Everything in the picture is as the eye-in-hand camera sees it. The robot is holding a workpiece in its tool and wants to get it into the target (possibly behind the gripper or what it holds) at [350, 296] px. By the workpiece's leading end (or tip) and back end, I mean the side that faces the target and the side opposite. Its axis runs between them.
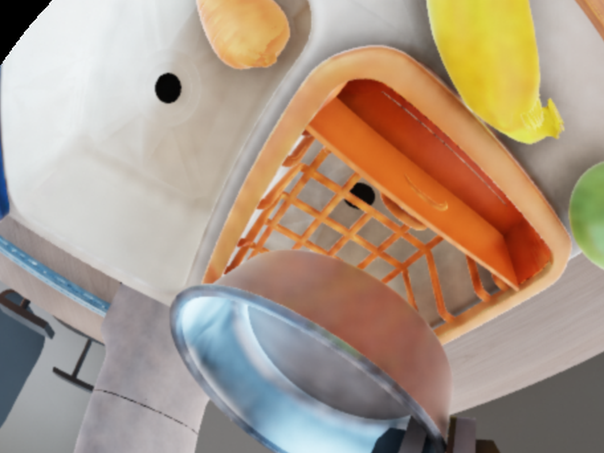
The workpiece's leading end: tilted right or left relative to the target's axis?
right

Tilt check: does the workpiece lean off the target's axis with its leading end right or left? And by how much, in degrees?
22° right

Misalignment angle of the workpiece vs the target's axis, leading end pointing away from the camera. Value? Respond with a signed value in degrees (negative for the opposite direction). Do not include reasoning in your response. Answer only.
8

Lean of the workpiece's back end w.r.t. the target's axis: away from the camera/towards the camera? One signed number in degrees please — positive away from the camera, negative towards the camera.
-8

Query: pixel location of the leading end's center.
[331, 356]

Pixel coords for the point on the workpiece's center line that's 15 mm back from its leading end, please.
[311, 387]

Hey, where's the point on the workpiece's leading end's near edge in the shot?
[348, 259]

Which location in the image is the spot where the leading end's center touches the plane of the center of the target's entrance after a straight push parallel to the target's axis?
[339, 295]

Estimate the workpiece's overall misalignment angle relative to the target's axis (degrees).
23

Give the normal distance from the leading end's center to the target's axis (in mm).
4.7
